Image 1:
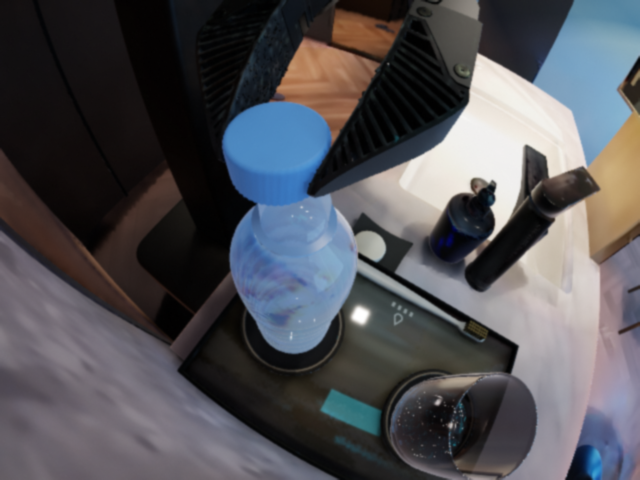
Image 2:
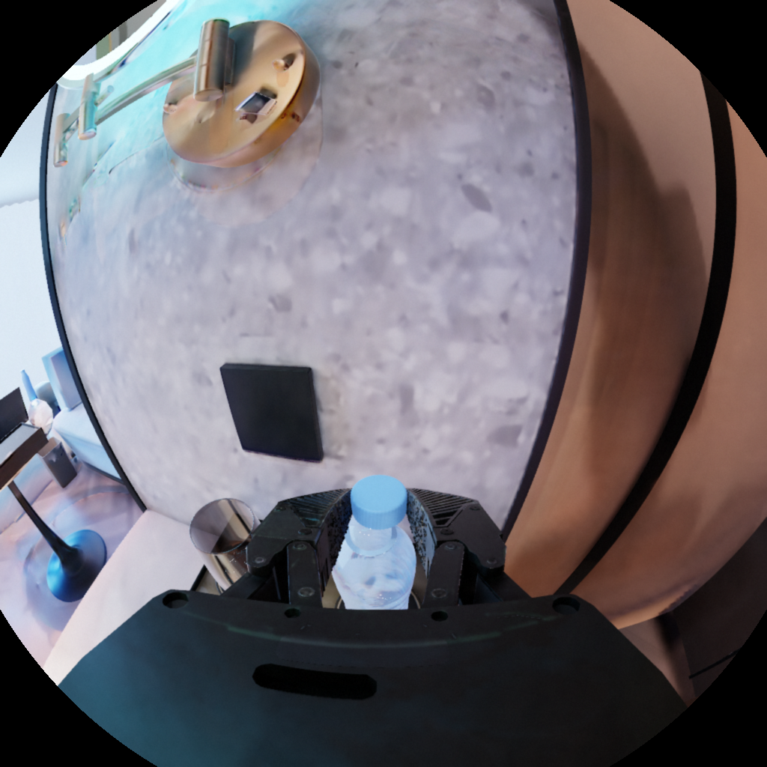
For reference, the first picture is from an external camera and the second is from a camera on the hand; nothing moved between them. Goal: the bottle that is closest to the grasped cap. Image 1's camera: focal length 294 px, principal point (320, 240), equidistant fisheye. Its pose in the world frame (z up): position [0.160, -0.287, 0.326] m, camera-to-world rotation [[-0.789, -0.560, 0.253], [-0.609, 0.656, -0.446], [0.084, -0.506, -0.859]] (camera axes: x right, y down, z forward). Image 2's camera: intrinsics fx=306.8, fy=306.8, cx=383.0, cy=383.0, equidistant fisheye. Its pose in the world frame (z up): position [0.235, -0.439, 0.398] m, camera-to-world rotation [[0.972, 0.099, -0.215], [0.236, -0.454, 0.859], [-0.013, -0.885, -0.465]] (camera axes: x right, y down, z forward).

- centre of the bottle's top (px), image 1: (294, 200)
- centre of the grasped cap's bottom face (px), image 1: (278, 165)
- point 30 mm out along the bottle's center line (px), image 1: (296, 130)
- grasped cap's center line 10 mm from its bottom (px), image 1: (276, 142)
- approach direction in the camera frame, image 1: [-0.08, 0.51, 0.86]
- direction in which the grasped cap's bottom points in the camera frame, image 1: [-0.06, 0.45, 0.89]
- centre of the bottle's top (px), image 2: (370, 524)
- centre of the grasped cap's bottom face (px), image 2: (379, 509)
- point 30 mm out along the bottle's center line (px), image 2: (367, 491)
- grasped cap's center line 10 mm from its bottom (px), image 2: (378, 496)
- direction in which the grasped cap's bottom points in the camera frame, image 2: [0.02, 0.92, 0.40]
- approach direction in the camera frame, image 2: [0.01, 0.89, 0.46]
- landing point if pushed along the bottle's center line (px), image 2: (379, 524)
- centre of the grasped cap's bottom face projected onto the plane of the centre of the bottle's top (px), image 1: (279, 194)
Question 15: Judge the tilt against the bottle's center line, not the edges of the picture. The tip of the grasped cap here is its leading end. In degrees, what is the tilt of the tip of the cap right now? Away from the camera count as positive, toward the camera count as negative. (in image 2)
-4°
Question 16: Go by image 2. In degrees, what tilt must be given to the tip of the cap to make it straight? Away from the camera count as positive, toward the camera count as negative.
+4°
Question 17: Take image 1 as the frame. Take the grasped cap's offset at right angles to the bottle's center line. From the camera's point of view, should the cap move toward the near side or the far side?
Toward the near side.
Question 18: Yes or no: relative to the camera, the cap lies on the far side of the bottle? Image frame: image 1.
Yes
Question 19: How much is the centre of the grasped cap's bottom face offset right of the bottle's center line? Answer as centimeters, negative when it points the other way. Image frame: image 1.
-0.51
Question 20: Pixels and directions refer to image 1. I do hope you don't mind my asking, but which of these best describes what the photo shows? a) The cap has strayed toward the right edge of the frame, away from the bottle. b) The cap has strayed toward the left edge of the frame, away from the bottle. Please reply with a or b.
b
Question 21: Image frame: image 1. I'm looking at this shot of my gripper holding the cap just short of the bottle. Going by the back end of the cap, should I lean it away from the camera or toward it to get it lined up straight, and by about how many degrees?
Away from the camera, 4°
